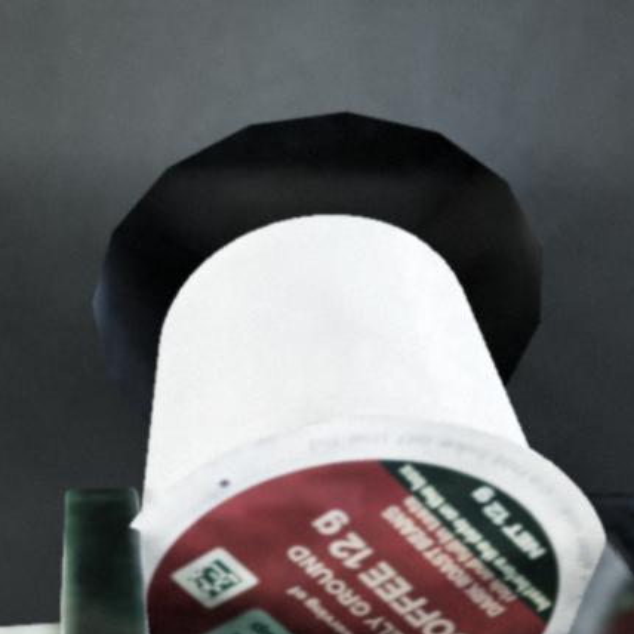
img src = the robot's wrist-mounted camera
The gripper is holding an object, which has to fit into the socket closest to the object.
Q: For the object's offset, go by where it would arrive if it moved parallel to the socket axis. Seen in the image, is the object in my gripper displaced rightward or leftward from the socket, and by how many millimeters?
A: Leftward, 1 mm
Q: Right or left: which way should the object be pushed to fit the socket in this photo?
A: It should be pushed to the right.
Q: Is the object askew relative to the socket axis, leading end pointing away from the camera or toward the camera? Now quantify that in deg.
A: 0°
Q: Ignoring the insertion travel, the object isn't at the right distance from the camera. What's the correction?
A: Move it farther from the camera.
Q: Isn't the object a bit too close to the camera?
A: Yes
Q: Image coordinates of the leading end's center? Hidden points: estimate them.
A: [310, 333]
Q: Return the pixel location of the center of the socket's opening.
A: [315, 310]
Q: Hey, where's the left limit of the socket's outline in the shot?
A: [95, 338]
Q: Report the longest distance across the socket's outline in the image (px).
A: 451
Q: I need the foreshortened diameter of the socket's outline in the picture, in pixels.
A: 357
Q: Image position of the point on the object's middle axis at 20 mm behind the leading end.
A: [326, 444]
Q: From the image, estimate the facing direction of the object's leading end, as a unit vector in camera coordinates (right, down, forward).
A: [0.02, -0.72, 0.69]
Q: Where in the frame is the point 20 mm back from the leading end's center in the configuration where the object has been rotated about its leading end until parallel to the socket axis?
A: [321, 444]
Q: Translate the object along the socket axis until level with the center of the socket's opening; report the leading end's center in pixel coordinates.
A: [305, 284]
